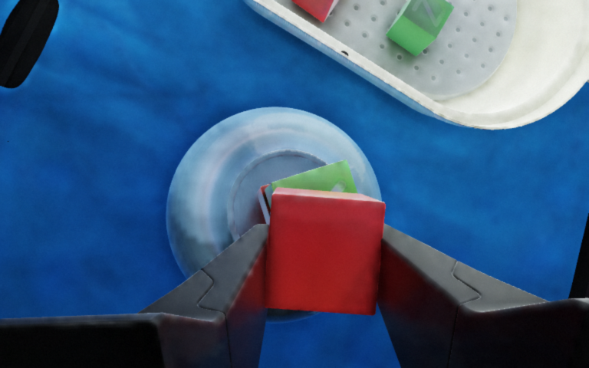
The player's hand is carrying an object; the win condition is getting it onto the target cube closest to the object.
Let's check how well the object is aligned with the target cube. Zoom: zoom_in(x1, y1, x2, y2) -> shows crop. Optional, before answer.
zoom_in(150, 68, 450, 368)
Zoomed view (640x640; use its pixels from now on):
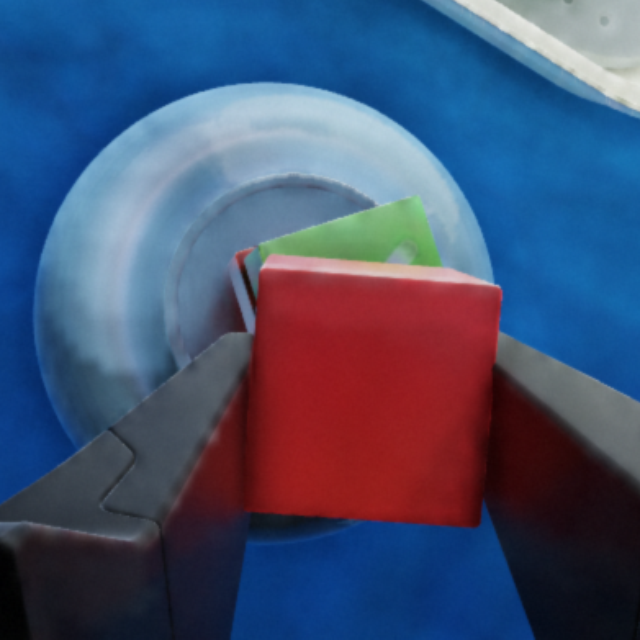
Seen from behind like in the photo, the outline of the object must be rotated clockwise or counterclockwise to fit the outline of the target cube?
counterclockwise
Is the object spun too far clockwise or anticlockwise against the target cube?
clockwise
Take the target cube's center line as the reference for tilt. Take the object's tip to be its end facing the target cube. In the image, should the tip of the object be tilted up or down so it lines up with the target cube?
down
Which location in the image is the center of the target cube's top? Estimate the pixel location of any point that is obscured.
[368, 303]
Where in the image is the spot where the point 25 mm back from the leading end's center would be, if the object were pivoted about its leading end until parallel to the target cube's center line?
[396, 362]
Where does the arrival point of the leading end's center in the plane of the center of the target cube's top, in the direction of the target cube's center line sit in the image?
[347, 353]
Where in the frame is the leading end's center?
[353, 354]
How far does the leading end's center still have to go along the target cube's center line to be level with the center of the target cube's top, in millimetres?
Hard to tell from nearly end-on: probably 0 to 12 mm. A side view would settle it.
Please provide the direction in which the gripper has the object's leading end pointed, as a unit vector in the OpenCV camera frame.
[-0.02, -0.05, 1.00]
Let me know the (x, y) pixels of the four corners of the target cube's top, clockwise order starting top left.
[256, 244], [420, 192], [477, 360], [313, 420]
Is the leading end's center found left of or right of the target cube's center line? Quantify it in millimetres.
left, 3.7 mm
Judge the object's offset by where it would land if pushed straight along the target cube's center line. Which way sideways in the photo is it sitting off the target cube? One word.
left
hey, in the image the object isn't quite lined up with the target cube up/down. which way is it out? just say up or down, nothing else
down
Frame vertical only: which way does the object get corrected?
Toward the top
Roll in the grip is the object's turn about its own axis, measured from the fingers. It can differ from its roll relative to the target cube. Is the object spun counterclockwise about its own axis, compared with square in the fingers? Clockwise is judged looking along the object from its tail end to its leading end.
no
